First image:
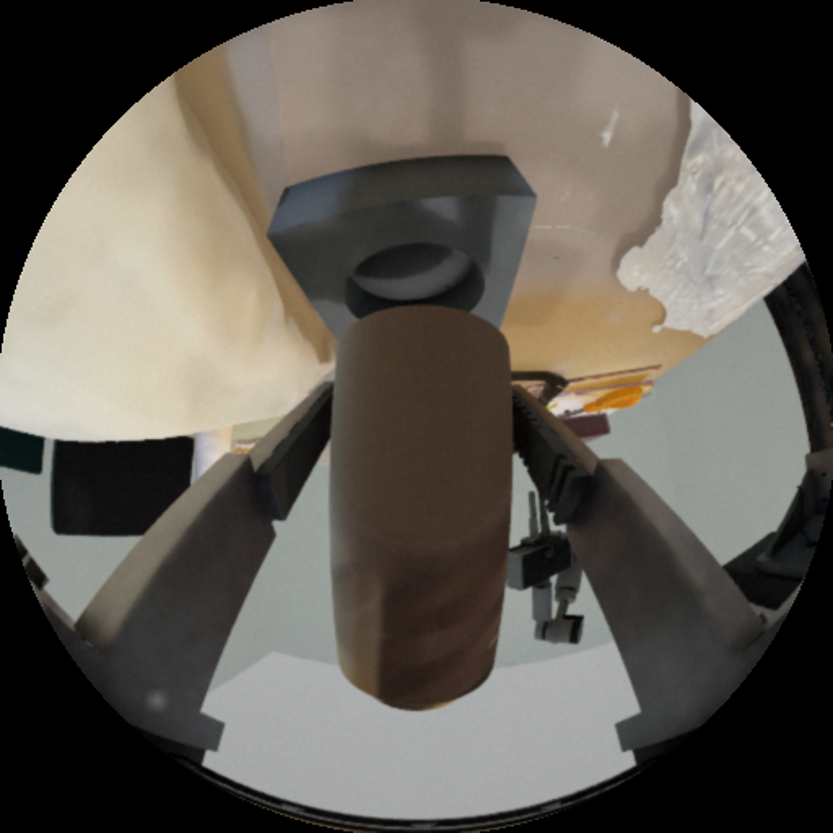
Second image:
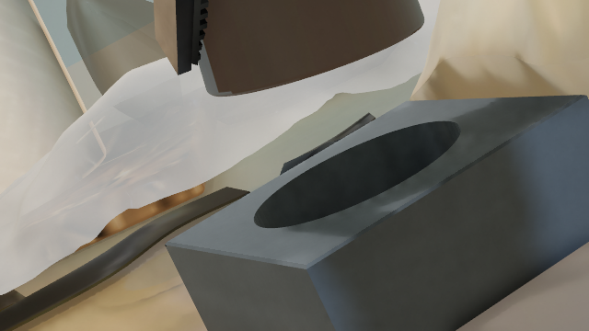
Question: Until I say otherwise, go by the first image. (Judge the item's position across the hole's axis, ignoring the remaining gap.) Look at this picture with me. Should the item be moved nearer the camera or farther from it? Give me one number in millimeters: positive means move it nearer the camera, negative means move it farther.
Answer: -8.7 mm
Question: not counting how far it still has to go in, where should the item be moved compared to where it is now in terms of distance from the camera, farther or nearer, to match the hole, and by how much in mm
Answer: farther, 8.7 mm
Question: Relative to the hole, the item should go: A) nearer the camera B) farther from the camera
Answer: B
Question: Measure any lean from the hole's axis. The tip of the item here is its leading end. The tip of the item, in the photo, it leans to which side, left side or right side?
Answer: right
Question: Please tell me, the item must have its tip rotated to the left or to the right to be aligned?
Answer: To the left.
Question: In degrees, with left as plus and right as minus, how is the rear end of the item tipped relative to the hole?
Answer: +6.5°
